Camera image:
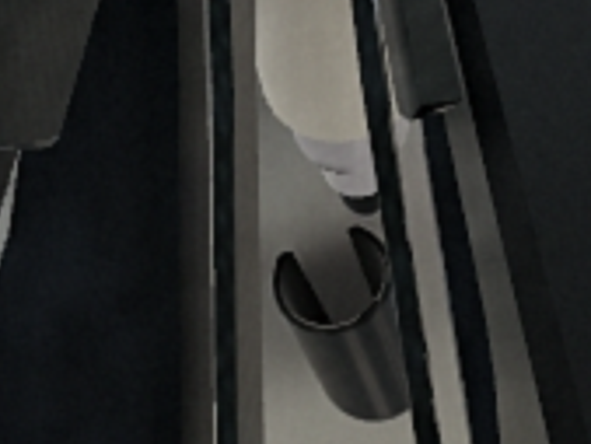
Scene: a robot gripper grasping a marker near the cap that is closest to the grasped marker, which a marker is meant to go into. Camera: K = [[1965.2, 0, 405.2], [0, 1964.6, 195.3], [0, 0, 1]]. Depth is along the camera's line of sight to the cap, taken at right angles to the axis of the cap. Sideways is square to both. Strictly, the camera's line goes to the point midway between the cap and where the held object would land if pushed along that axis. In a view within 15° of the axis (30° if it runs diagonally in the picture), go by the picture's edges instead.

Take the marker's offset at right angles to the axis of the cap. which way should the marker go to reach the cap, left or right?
left
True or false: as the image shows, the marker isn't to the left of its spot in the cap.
True
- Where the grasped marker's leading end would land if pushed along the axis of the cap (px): x=402, y=292
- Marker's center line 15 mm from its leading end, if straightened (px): x=329, y=113
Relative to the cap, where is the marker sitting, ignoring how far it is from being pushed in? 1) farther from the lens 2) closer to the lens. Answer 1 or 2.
2
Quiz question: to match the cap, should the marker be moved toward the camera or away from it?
Away from it
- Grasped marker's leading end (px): x=368, y=210
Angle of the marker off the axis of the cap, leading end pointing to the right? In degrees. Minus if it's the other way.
-5.1
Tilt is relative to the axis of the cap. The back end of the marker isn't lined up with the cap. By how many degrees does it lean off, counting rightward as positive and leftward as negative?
+5.1°
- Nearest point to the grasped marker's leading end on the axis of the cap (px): x=292, y=192
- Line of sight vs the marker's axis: 27.6 deg
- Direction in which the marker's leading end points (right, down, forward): [0.07, 0.46, 0.88]
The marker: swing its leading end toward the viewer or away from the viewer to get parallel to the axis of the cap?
Toward
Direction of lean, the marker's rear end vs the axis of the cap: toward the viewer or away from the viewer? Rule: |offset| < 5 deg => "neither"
neither
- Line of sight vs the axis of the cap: 28.0 deg
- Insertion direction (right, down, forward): [0.17, 0.46, 0.87]
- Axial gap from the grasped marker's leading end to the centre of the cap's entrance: 15.1 mm
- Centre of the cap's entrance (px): x=331, y=274
